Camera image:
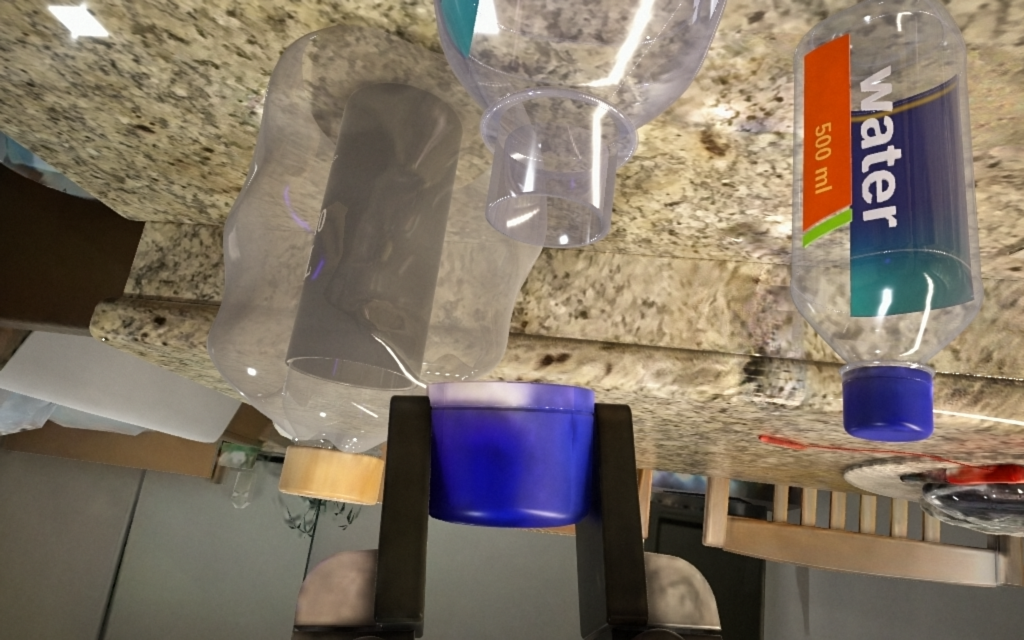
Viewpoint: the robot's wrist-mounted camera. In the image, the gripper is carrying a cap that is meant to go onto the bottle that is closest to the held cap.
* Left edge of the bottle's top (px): x=484, y=213
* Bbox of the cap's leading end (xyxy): [425, 380, 594, 395]
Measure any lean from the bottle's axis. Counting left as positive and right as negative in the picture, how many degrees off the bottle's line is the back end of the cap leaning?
-6°
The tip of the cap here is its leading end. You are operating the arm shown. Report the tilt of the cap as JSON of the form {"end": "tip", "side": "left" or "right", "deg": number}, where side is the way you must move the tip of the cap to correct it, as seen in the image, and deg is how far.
{"end": "tip", "side": "right", "deg": 6}
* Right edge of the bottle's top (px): x=610, y=229
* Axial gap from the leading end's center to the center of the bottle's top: 35.0 mm
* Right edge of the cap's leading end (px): x=594, y=391
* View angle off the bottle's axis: 64 deg
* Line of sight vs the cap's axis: 85 deg
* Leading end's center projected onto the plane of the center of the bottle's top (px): x=533, y=216
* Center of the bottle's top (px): x=547, y=221
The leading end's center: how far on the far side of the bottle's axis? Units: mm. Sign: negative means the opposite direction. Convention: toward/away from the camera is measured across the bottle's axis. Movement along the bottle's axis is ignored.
-1.7
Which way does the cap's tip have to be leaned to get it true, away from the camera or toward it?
Away
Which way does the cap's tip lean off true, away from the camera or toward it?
Toward
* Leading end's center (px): x=510, y=388
